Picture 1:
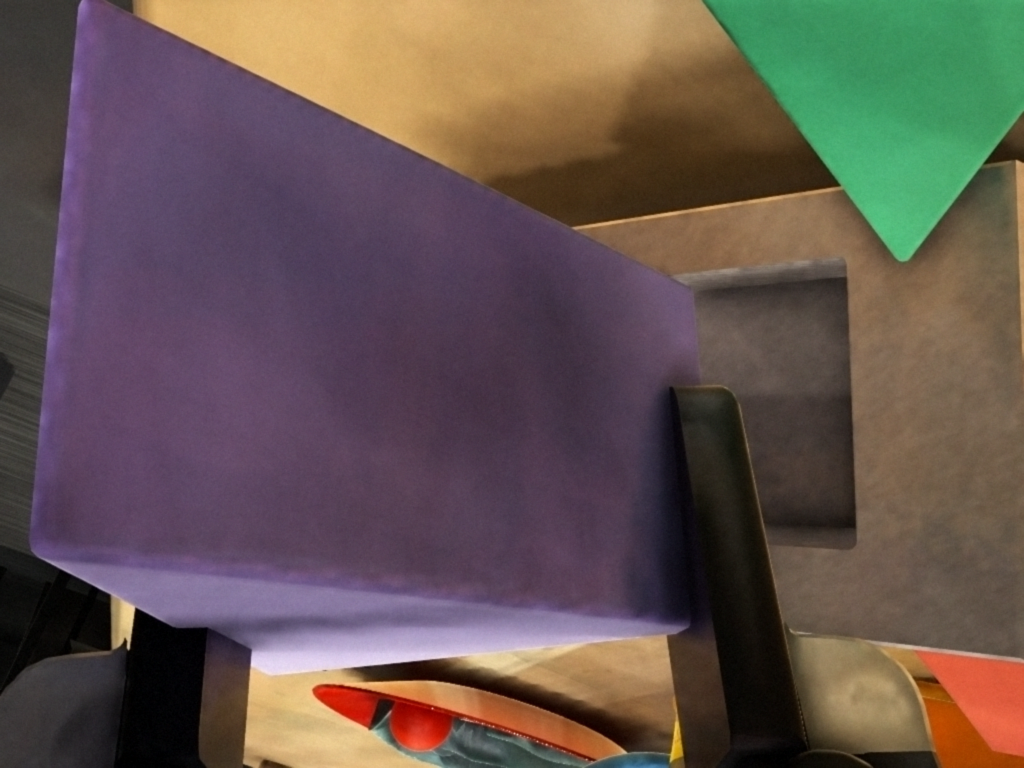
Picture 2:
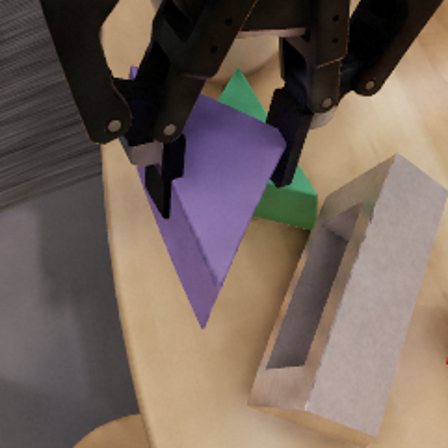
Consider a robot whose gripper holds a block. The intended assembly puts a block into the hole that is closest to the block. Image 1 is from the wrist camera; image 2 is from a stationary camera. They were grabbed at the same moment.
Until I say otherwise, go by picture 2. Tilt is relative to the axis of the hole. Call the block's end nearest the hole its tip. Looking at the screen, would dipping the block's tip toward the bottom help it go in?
Yes
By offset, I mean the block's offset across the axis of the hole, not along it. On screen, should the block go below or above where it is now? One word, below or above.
below
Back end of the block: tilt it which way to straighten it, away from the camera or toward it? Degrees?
Toward the camera, 11°
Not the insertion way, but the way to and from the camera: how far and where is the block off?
9.6 mm too close to the camera
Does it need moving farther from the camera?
Yes.
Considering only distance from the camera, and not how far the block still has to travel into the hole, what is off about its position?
It is too close to the camera
